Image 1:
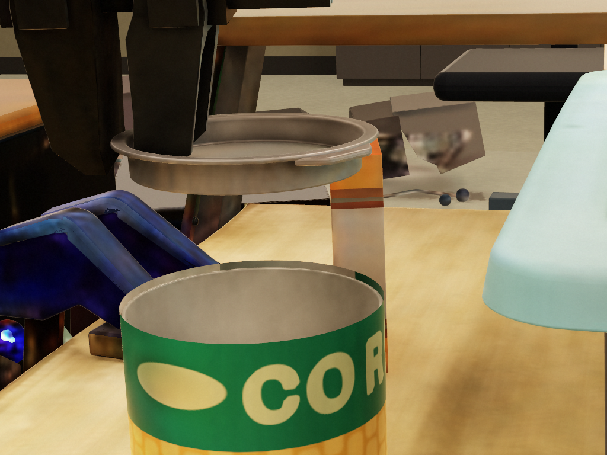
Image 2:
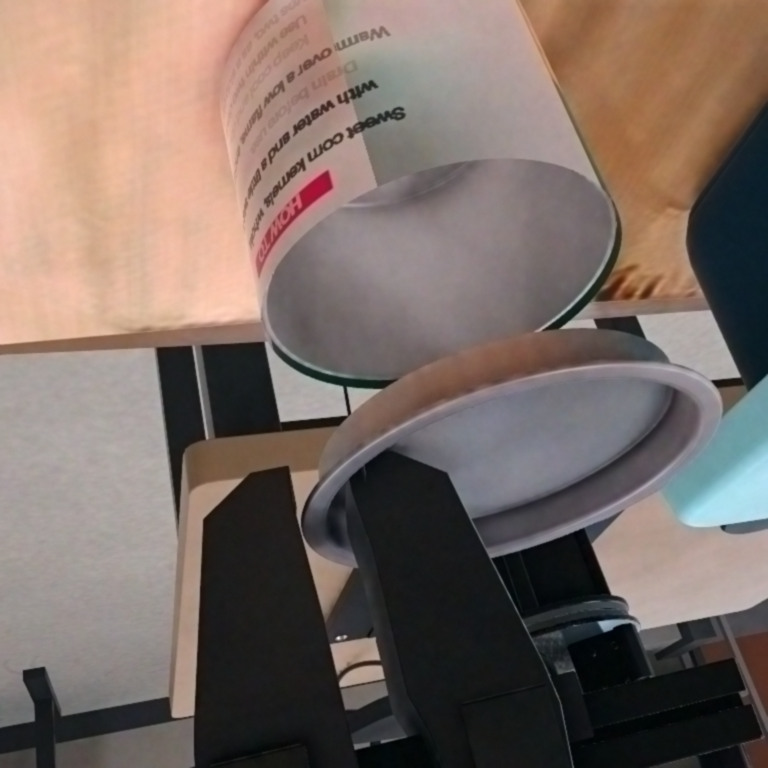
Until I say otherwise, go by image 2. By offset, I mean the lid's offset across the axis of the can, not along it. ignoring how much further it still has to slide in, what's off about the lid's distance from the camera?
it's too close
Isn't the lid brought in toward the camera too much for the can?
Yes
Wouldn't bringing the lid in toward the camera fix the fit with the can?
No
